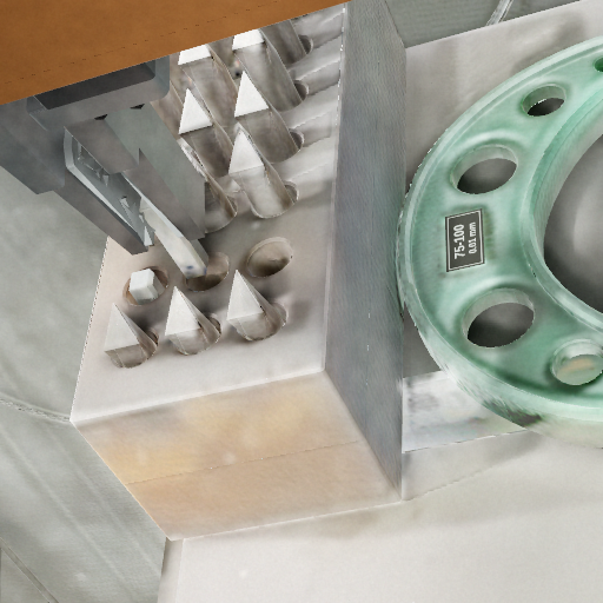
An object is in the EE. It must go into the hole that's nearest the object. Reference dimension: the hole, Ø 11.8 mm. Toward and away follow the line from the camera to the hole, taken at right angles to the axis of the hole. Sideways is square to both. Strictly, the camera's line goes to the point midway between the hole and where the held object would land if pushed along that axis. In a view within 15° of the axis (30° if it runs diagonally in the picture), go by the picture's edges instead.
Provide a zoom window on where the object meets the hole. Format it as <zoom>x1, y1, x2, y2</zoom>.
<zoom>130, 210, 250, 330</zoom>
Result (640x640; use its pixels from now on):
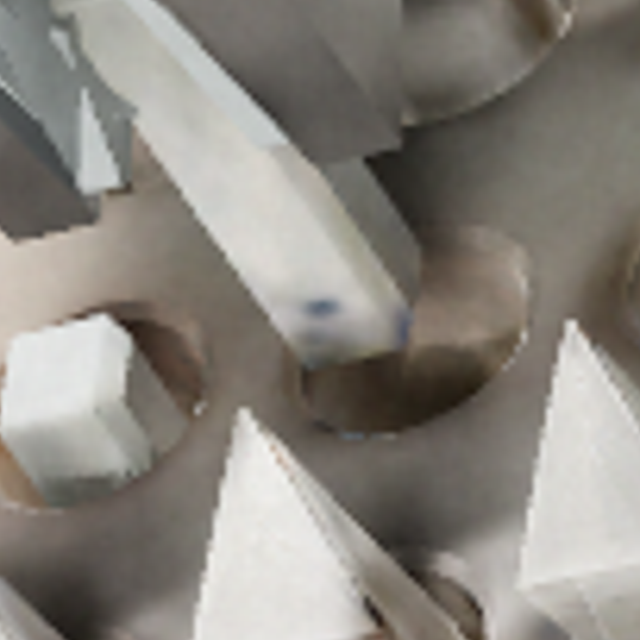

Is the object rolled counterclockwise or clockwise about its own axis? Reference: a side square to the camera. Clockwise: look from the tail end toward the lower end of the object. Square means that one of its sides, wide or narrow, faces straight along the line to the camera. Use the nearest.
Clockwise

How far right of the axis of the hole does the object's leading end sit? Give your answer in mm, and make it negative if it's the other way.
-1.0

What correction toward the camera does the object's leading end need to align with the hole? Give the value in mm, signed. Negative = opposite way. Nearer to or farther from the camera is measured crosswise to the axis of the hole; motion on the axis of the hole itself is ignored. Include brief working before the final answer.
Lower end at (370, 309), hole at (408, 330)
Gap along the axis ≈ 0.3 mm
Pushed straight in, it lands at (373, 313)
Its miss has a component of 33.3 px away from the camera
Scale that way ≈ 13.58 px/mm
Offset = 33.3 / 13.58 = 2.5 mm
=> 2.5

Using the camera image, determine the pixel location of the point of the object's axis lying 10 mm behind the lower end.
(279, 176)

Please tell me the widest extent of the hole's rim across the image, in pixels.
255

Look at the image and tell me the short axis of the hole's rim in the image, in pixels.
161

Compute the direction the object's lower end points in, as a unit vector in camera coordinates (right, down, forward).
[0.37, 0.60, 0.71]

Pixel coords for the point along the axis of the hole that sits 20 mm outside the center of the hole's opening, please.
(228, 42)

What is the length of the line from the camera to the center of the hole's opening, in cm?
34.6 cm
